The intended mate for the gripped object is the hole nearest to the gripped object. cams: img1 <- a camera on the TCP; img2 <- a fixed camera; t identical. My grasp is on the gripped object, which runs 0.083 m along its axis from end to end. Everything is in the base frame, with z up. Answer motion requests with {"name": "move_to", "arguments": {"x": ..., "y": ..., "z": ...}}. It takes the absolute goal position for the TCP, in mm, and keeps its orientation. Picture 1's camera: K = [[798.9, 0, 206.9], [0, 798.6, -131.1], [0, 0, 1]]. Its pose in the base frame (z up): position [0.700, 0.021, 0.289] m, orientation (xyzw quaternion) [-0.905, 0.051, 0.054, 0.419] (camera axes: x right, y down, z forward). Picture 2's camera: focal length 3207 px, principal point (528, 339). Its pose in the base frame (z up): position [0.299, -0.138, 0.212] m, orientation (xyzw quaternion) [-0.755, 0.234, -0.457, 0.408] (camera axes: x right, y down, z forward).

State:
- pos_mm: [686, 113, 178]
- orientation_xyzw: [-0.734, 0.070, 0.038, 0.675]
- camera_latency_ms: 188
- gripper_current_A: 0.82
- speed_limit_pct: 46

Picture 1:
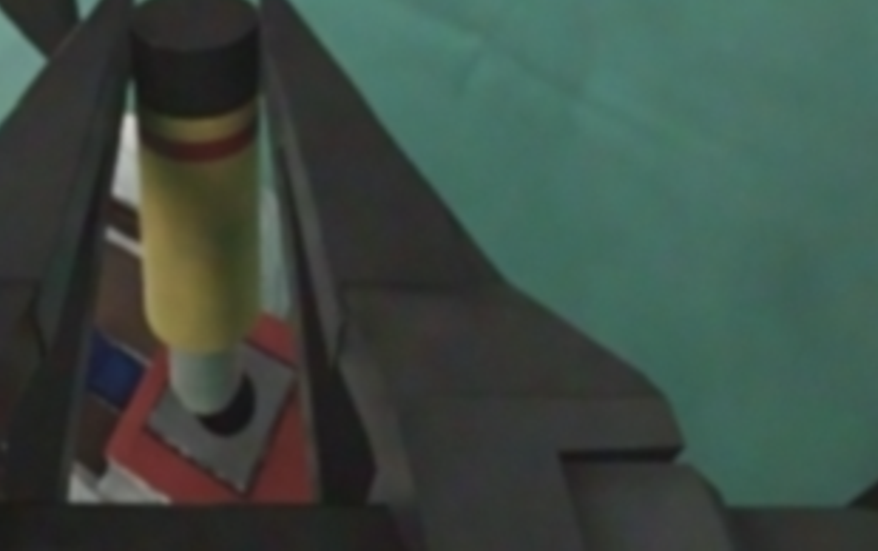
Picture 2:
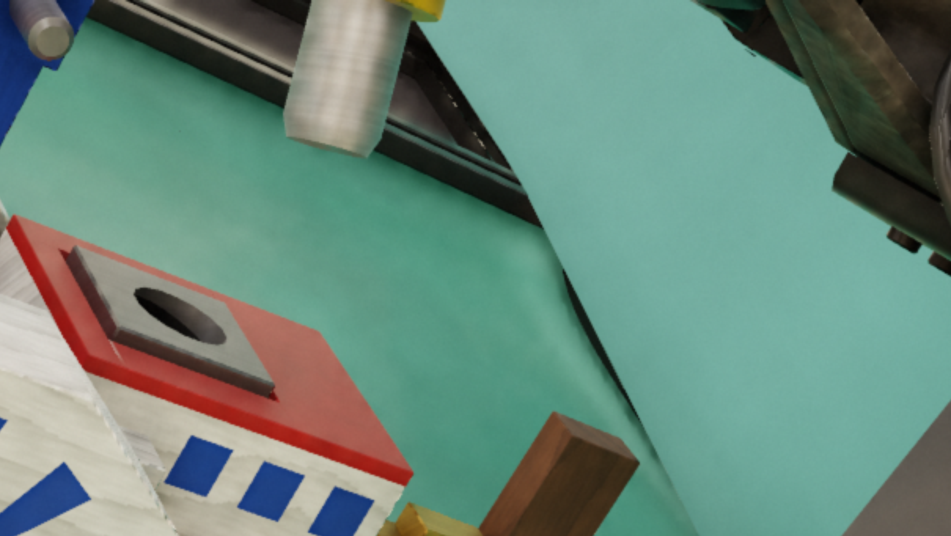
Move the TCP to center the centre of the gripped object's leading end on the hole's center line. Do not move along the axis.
{"name": "move_to", "arguments": {"x": 686, "y": 120, "z": 178}}
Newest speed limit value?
46%
